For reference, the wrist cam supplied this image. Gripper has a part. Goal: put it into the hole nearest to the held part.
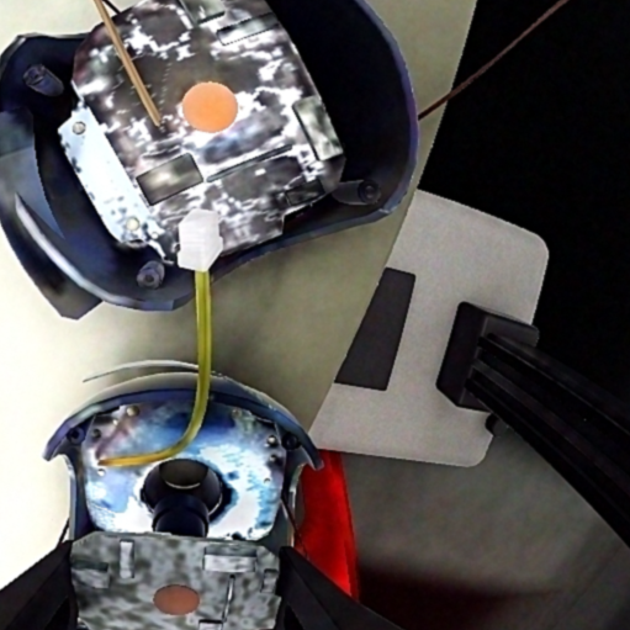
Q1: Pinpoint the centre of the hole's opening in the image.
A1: (182, 492)
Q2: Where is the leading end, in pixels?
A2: (181, 514)
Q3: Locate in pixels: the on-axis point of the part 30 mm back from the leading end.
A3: (177, 590)
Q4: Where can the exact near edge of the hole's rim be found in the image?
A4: (184, 458)
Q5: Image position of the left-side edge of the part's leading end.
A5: (153, 513)
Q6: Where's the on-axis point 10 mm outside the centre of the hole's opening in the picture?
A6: (181, 512)
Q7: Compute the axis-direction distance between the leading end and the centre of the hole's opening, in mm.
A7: 6.2 mm
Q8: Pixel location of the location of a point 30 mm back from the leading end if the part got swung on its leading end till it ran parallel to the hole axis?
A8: (177, 589)
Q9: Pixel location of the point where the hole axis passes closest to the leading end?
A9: (181, 504)
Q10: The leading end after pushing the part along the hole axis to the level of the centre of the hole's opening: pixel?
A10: (181, 502)
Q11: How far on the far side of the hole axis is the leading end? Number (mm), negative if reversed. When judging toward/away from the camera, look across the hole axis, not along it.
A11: 3.5
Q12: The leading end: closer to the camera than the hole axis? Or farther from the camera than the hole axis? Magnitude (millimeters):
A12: farther, 3.5 mm
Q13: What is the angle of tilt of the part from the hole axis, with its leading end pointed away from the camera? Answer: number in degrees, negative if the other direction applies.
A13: -0.9
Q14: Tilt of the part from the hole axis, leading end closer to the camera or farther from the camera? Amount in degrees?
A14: closer, 0.9°
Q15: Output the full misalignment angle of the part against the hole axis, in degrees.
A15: 0.9°
